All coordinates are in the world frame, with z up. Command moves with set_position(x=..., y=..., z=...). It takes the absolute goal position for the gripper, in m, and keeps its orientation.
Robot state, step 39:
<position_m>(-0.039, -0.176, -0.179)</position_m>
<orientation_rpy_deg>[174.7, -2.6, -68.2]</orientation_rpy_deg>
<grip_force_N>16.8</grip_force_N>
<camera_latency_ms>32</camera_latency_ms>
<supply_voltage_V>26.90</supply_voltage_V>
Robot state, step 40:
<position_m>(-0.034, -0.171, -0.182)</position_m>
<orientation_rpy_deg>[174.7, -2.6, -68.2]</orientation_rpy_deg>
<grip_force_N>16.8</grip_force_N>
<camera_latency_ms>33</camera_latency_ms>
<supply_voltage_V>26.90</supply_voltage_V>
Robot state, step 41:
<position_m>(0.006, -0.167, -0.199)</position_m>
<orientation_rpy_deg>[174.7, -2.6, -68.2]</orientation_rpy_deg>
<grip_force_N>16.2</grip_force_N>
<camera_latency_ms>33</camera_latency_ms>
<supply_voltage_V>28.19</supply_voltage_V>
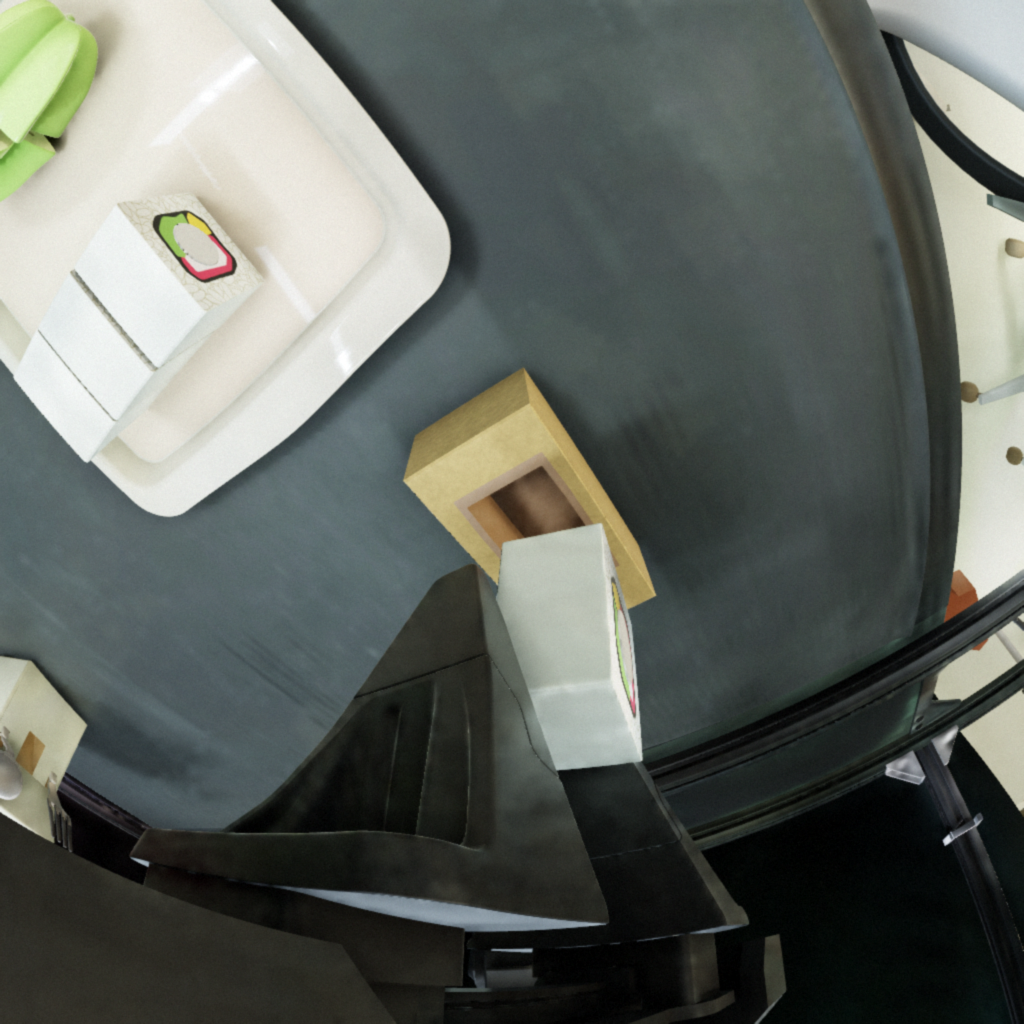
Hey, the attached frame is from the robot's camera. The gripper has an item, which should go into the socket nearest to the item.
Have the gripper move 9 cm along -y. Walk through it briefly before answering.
Now at (0.006, -0.167, -0.199)
Move by (0.000, -0.090, 0.000)
x: 0.006 + 0.000 = 0.006
y: -0.167 - 0.090 = -0.257
z: -0.199 + 0.000 = -0.199
Answer: set_position(x=0.006, y=-0.257, z=-0.199)
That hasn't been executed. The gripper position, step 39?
(-0.039, -0.176, -0.179)
